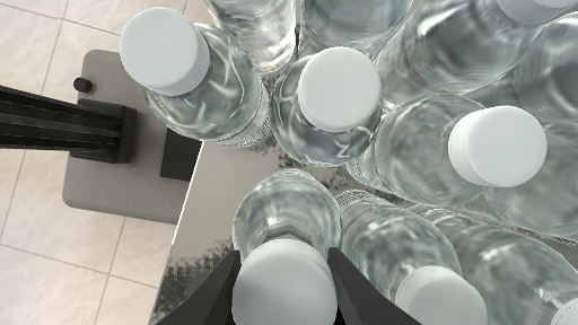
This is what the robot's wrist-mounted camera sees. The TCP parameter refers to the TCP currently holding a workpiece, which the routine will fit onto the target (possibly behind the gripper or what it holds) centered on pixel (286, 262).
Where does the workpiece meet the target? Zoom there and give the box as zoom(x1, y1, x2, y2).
zoom(180, 165, 340, 325)
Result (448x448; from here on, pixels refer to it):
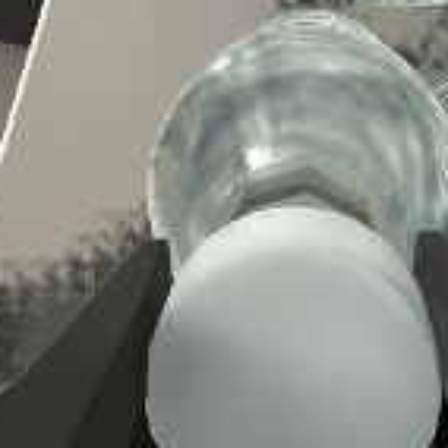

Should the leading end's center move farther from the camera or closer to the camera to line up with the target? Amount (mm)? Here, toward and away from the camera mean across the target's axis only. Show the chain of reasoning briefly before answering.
Leading end at (295, 337), target at (298, 272)
Gap along the axis ≈ 19.3 mm
Pushed straight on, it lands at (299, 284)
Its miss has a component of 12.1 px farther from the camera
Scale that way ≈ 7.94 px/mm
Offset = 12.1 / 7.94 = 1.5 mm
Final answer: closer, 1.5 mm
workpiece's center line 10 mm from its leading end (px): (293, 375)
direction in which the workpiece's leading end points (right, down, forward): [0.01, -0.04, 1.00]
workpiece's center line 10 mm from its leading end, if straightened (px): (293, 372)
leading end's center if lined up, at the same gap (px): (294, 322)
